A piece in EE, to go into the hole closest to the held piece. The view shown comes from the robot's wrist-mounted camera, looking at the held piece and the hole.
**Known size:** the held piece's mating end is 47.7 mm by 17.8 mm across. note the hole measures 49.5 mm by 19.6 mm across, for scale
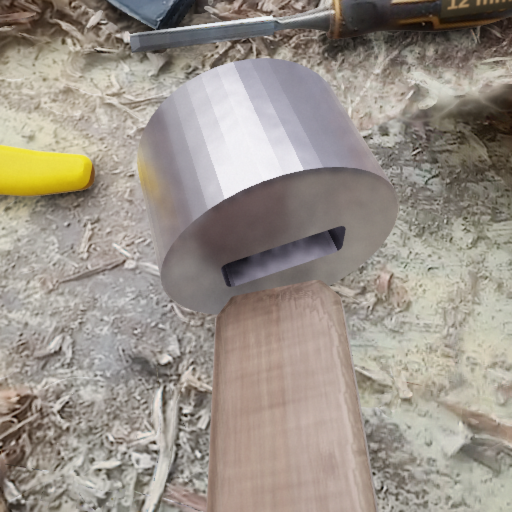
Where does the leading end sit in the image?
(278, 297)
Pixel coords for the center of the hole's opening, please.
(284, 257)
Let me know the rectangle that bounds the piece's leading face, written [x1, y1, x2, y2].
[224, 277, 331, 315]
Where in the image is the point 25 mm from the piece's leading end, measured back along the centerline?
(282, 358)
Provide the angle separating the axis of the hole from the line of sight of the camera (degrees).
62.1
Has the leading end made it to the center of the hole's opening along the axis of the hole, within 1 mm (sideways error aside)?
no
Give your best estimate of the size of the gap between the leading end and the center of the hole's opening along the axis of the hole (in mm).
12
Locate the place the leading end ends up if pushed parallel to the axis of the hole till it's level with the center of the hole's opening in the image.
(268, 271)
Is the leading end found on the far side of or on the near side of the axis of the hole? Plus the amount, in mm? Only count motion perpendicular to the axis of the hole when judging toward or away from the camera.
6 mm to the far side
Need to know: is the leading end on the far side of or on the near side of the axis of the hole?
far side
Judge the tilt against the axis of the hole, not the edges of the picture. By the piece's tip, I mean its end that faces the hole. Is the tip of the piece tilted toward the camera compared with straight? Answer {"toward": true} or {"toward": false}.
{"toward": false}
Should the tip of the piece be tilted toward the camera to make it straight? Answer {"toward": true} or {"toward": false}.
{"toward": true}
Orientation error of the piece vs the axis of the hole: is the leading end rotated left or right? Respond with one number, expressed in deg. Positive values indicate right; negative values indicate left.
14.0
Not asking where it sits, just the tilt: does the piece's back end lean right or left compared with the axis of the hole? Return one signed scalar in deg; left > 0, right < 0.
14.0
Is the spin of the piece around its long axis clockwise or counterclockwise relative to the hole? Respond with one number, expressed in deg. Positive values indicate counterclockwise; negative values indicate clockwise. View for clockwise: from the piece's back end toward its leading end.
10.9
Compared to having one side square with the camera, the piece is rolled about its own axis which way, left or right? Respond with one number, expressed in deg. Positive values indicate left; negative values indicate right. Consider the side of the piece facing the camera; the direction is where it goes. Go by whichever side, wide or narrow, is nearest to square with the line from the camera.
14.8
